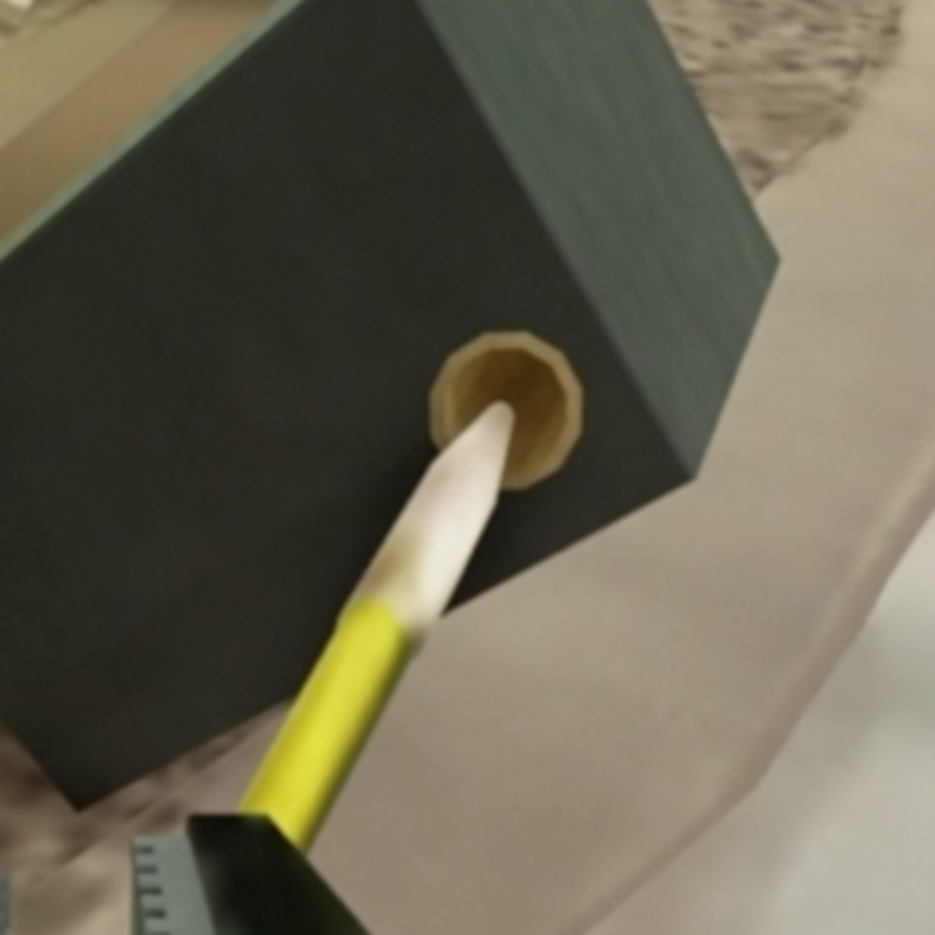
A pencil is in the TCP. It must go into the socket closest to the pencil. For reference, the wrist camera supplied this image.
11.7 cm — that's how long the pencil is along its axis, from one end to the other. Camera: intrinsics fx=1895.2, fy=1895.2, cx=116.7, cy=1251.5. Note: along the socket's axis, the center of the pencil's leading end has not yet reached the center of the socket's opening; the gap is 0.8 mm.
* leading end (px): [501, 413]
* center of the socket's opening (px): [504, 413]
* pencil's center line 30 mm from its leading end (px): [342, 702]
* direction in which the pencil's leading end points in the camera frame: [0.43, -0.82, 0.38]
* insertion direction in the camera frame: [0.36, -0.71, 0.61]
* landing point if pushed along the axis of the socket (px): [503, 409]
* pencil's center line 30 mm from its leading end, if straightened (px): [388, 618]
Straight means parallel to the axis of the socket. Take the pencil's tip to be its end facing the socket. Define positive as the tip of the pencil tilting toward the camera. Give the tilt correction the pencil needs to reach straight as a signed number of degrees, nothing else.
-15.4
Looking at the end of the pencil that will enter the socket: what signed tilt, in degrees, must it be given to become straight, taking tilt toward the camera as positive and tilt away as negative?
-15.4°
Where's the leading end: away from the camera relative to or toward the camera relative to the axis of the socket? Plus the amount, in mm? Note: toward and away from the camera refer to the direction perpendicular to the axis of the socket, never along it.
toward, 0.2 mm
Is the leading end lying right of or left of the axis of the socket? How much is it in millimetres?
left, 0.2 mm
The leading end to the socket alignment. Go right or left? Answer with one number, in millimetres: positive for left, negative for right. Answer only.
-0.2
